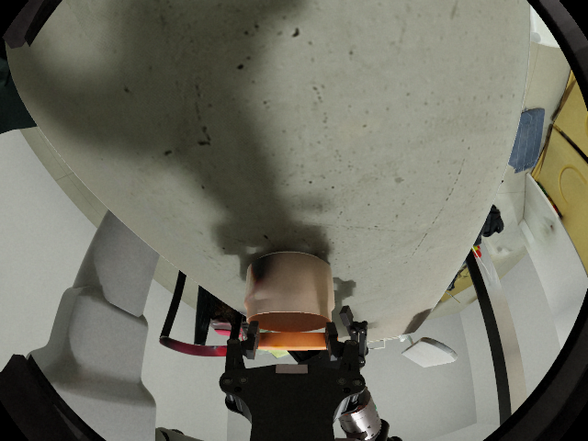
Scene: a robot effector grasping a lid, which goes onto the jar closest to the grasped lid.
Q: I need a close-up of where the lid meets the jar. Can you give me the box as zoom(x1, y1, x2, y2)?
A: zoom(230, 250, 390, 410)
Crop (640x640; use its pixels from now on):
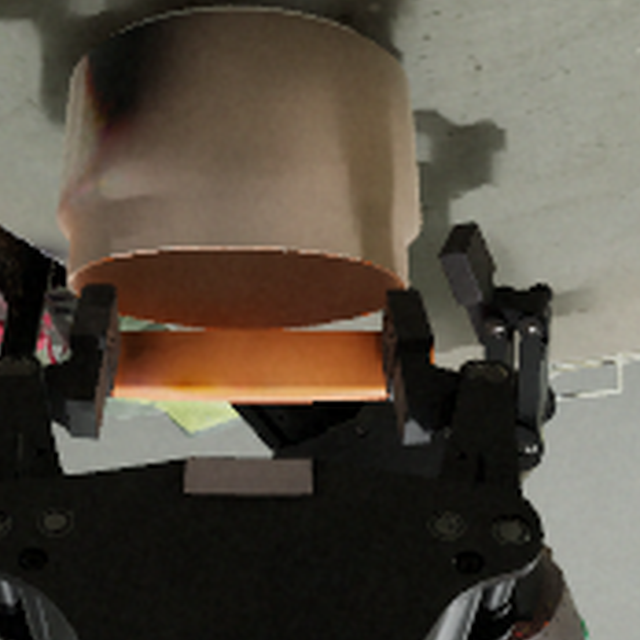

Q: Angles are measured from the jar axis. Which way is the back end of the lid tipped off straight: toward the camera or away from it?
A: The back end is tipped away from the camera.

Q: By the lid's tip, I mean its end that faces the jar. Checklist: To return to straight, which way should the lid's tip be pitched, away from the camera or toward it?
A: The tip should be pitched 7° away from the camera.

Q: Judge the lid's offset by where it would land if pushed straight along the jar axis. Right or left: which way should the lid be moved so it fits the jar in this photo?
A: left

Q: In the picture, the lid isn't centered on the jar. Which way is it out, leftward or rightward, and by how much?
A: Rightward, 4 mm

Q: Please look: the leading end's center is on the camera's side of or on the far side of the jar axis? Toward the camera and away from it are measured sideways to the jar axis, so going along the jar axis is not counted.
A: far side

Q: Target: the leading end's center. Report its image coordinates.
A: [254, 345]

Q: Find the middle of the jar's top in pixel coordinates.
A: [237, 295]

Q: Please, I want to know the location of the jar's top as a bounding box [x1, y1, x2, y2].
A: [66, 245, 408, 330]

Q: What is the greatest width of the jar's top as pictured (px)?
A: 342 px

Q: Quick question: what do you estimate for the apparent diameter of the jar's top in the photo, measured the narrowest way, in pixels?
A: 85 px

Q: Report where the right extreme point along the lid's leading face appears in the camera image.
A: [430, 341]

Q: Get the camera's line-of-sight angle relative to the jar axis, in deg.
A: 76 deg

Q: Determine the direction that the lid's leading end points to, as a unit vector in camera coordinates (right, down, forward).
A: [0.00, -0.84, 0.54]

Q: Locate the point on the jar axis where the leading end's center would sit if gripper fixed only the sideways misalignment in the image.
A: [236, 335]

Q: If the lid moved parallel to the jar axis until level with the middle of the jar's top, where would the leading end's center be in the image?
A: [254, 307]
